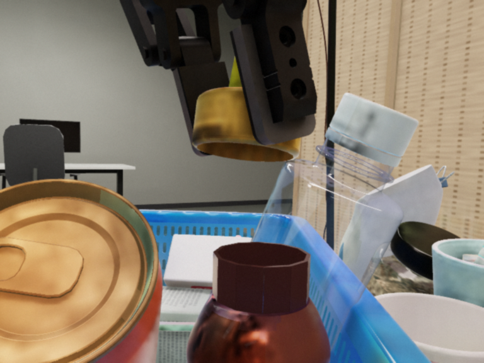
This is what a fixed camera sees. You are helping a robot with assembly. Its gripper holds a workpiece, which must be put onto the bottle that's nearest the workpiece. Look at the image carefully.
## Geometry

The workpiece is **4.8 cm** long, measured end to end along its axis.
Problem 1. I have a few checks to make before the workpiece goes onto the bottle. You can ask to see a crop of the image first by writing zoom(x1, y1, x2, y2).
zoom(160, 80, 400, 320)
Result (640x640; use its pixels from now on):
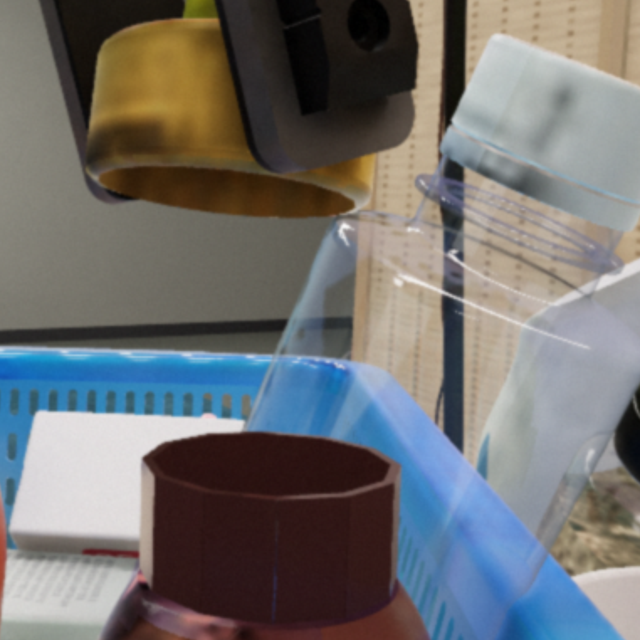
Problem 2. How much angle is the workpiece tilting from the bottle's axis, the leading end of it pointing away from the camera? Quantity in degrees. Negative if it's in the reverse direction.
-10
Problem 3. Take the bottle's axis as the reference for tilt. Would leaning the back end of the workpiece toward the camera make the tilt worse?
No
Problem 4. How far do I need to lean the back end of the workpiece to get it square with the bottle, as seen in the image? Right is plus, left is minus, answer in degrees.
-4°
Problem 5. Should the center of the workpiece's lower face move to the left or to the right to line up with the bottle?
Right
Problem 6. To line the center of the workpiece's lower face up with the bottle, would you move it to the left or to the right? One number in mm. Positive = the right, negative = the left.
7.2
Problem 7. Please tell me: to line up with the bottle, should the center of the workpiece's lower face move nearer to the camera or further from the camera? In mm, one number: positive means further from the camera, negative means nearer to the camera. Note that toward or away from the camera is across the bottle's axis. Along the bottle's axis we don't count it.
-9.5
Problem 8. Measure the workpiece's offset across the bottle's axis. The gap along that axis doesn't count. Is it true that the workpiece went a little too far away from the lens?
Yes
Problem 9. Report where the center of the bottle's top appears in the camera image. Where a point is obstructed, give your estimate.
(271, 461)
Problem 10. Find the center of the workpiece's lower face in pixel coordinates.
(226, 194)
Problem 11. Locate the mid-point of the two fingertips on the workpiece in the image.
(229, 137)
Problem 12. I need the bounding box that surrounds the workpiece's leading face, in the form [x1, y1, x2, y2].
[84, 162, 369, 220]
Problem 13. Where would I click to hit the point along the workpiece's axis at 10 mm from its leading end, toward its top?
(234, 126)
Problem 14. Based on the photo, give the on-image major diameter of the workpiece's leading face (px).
286 px
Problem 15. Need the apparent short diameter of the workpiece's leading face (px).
49 px
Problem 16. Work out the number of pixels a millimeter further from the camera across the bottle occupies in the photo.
1.9
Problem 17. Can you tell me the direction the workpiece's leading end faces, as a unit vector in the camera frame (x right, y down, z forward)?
[-0.11, 0.99, -0.10]
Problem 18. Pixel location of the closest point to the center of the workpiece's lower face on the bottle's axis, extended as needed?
(279, 196)
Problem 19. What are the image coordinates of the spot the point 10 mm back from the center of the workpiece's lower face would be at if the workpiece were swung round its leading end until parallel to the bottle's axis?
(228, 123)
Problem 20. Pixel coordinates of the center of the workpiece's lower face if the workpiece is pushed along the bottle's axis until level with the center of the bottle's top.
(220, 442)
